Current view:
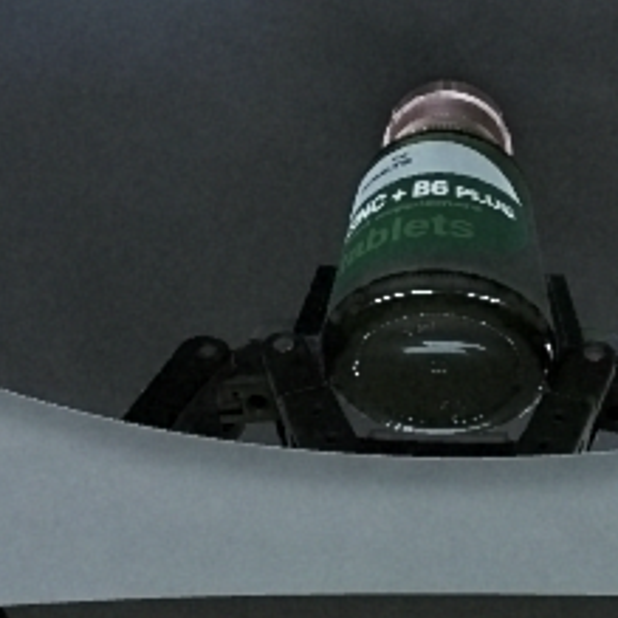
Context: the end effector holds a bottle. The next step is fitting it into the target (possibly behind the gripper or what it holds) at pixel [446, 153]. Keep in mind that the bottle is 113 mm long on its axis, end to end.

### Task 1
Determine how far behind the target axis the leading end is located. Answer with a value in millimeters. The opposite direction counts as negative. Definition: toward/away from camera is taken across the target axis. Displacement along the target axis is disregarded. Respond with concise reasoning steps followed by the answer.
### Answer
Leading end at (445, 166), target at (446, 153)
Gap along the axis ≈ 4.2 mm
Pushed straight in, it lands at (445, 162)
Its miss has a component of 9.4 px away from the viewer
Scale that way ≈ 2.23 px/mm
Offset = 9.4 / 2.23 = 4.2 mm
=> 4.2

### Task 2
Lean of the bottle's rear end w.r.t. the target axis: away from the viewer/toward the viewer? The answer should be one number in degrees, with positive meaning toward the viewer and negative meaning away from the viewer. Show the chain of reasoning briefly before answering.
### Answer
If it were straight, the bottle would be seen about 23° from end-on
It's seen about 29° from end-on
Its rear end leans 29 - 23 = 6° away from the viewer, so its leading end points toward the viewer
=> -6
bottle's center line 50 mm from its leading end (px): (442, 238)
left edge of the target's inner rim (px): (387, 151)
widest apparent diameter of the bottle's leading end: 117 px
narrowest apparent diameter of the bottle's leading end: 101 px
